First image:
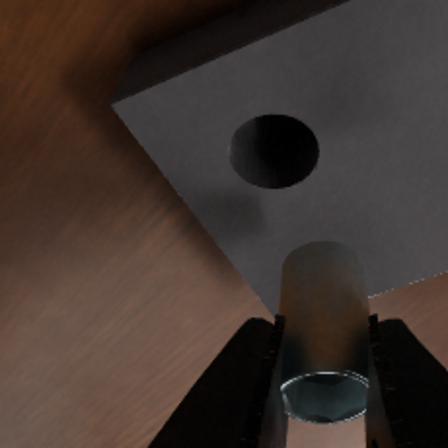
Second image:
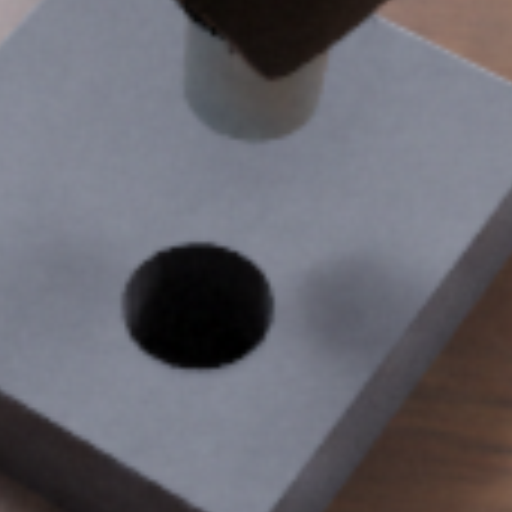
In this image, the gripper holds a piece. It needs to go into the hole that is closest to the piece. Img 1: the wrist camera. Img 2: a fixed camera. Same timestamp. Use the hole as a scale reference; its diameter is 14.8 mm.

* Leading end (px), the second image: (251, 89)
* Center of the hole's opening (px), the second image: (197, 305)
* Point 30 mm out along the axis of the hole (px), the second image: (202, 68)
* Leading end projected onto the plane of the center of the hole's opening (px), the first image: (315, 198)
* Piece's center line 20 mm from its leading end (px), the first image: (325, 395)
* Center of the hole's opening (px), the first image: (274, 153)
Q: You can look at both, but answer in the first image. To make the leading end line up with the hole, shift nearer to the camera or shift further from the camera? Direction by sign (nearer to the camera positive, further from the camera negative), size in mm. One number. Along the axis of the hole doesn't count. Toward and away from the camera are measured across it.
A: +10
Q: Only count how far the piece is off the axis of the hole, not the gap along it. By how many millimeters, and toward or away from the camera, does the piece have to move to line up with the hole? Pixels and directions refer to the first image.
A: 10 mm toward the camera.
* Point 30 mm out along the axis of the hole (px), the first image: (275, 298)
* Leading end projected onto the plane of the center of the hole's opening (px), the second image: (243, 212)
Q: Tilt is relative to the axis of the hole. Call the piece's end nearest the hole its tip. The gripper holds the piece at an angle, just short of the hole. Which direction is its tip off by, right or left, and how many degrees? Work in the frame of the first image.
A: Right, 4 degrees
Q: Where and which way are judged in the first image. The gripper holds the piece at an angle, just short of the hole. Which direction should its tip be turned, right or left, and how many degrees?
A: Left, 4 degrees
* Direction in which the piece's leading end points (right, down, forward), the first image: [-0.01, -0.59, 0.81]
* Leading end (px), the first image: (323, 267)
